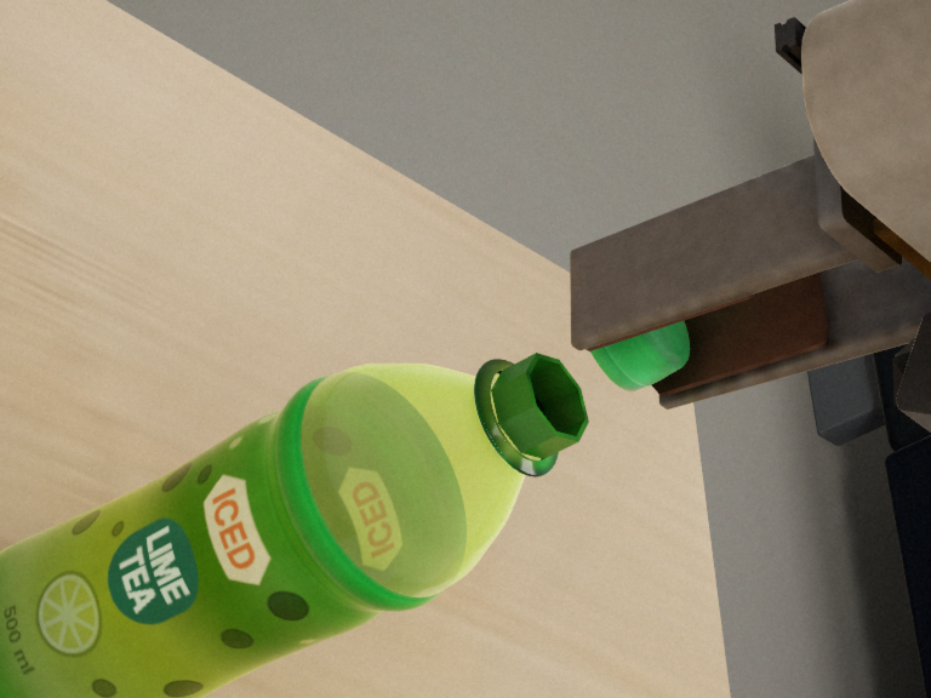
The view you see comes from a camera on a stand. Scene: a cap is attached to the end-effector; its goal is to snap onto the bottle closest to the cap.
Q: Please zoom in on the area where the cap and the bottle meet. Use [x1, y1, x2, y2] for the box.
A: [450, 230, 670, 450]
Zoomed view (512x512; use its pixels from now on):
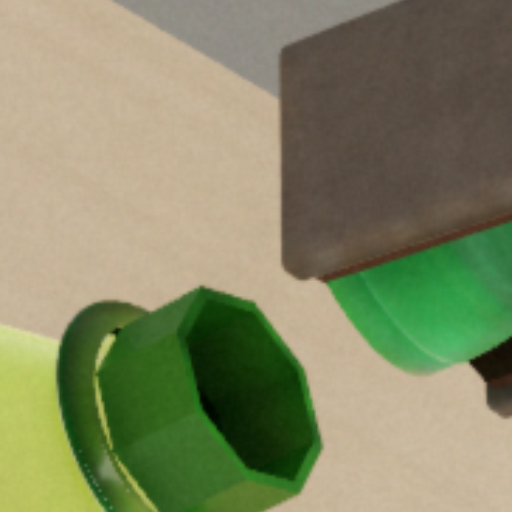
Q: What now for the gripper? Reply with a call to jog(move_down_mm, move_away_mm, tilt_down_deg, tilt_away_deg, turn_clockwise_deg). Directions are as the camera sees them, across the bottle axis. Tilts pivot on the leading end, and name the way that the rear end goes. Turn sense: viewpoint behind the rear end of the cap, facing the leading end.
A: jog(7.1, -4.9, 1, -7, 0)
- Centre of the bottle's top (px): (250, 389)
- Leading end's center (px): (369, 254)
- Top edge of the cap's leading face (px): (306, 133)
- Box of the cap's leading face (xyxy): [290, 131, 447, 377]
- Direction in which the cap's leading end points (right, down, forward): [-0.80, 0.43, 0.42]
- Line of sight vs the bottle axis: 59.0 deg
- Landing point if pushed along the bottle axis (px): (241, 320)
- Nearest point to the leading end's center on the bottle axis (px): (379, 323)
